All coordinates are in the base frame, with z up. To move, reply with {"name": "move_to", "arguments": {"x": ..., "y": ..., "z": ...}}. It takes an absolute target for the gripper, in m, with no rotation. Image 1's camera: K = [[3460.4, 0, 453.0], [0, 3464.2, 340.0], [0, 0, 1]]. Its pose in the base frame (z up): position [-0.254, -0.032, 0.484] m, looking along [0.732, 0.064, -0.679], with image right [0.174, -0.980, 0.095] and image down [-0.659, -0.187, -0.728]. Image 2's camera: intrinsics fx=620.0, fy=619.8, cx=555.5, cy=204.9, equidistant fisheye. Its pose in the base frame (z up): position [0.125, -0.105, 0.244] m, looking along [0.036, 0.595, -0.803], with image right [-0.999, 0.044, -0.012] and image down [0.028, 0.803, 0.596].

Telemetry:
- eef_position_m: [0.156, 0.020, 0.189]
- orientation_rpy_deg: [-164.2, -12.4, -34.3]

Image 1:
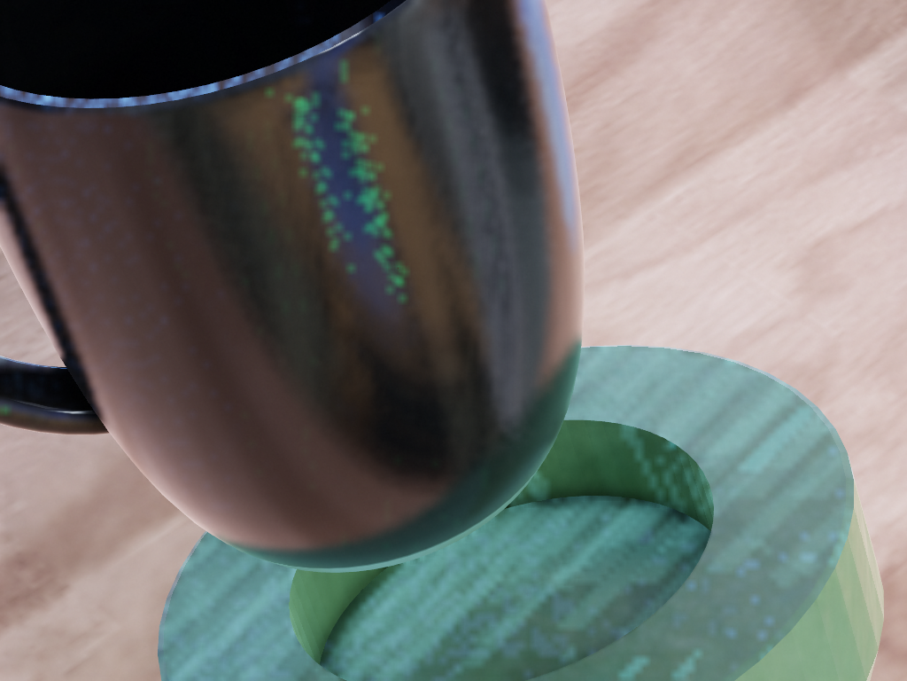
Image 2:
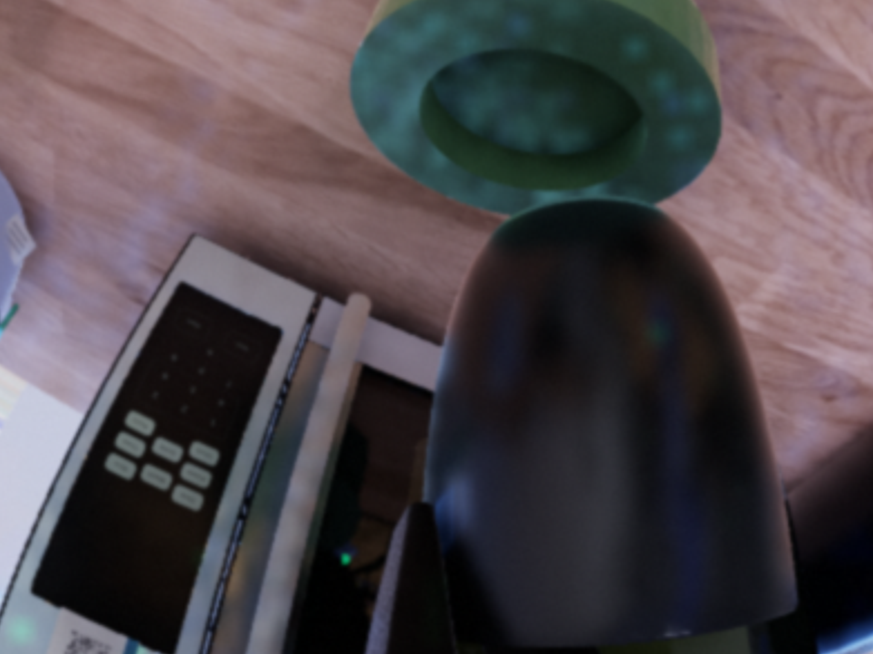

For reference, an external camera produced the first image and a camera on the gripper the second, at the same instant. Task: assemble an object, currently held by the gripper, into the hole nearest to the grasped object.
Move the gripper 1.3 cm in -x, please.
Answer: {"name": "move_to", "arguments": {"x": 0.143, "y": 0.020, "z": 0.189}}

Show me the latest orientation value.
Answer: [-164.2, -12.4, -34.3]

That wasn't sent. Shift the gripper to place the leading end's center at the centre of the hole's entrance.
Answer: {"name": "move_to", "arguments": {"x": 0.172, "y": 0.000, "z": 0.153}}
